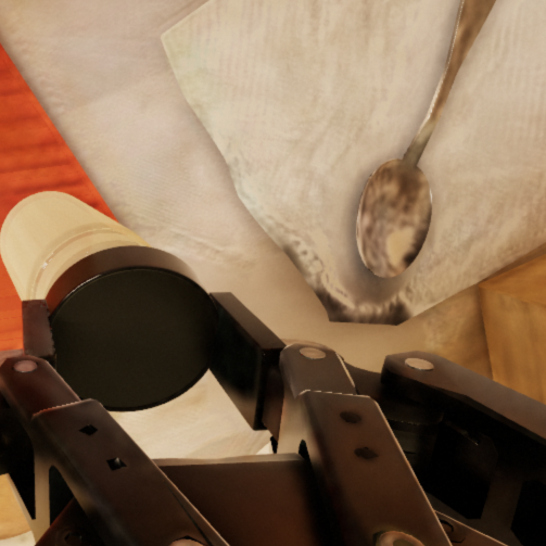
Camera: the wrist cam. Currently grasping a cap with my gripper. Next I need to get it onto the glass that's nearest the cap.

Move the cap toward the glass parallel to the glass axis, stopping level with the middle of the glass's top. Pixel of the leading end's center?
(115, 311)

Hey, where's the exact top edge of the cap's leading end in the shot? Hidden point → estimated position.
(131, 245)

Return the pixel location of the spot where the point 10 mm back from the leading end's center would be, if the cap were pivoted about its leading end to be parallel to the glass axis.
(135, 333)

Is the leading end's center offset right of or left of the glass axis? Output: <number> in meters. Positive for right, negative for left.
+0.001

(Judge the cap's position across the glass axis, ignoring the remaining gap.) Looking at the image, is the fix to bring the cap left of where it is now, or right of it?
The fix is to bring it left.

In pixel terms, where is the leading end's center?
(123, 320)

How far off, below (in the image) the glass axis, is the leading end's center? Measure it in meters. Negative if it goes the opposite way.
0.000

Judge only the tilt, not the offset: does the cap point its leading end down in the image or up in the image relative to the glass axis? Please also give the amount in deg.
13° up

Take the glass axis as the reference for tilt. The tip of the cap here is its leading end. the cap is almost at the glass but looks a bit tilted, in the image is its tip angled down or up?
its tip is angled up.

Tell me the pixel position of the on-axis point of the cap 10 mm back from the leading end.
(130, 340)

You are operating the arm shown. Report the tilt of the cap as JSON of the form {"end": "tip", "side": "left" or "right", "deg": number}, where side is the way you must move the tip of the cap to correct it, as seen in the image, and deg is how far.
{"end": "tip", "side": "left", "deg": 6}

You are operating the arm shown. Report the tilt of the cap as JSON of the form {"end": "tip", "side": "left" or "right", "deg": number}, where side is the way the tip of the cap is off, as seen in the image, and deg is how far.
{"end": "tip", "side": "right", "deg": 6}

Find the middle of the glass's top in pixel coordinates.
(112, 311)

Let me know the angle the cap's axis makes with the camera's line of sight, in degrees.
36

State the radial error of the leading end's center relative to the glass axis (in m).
0.001
